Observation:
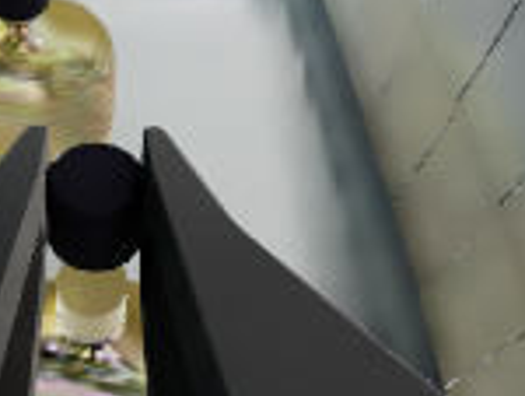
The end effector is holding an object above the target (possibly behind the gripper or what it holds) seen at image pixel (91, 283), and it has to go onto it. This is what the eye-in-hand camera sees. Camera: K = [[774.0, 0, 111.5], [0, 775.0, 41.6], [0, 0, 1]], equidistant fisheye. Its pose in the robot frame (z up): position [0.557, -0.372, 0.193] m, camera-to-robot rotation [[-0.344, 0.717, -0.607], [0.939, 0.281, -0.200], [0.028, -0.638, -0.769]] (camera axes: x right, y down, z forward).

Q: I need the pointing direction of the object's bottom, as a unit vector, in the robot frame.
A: [0.17, 0.06, -0.98]
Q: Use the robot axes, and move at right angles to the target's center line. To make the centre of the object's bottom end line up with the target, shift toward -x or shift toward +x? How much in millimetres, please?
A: +x, 6.0 mm
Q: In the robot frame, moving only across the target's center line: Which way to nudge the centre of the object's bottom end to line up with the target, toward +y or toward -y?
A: +y
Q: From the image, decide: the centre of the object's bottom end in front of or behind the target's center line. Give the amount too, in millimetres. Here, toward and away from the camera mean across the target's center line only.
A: behind, 6.2 mm
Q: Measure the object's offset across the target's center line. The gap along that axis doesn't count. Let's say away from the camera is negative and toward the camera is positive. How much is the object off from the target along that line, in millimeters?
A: -6.2 mm
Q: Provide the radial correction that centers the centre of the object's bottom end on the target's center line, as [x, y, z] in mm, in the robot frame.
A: [6.0, 1.8, 0.0]
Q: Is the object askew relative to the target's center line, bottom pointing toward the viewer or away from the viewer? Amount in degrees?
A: toward, 11°
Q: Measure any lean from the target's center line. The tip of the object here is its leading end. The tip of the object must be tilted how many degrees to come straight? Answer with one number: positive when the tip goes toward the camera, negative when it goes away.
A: -11°
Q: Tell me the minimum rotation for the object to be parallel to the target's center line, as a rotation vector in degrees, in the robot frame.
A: [-3, 10, 0]
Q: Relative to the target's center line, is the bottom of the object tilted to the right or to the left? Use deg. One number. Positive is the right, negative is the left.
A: 0
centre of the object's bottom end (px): (94, 233)
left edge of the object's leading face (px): (46, 232)
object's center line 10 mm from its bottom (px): (95, 193)
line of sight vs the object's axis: 36°
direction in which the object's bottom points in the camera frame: [-0.03, 0.77, 0.64]
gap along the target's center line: 5.3 mm
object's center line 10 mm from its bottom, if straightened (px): (95, 204)
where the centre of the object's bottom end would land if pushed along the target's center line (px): (94, 247)
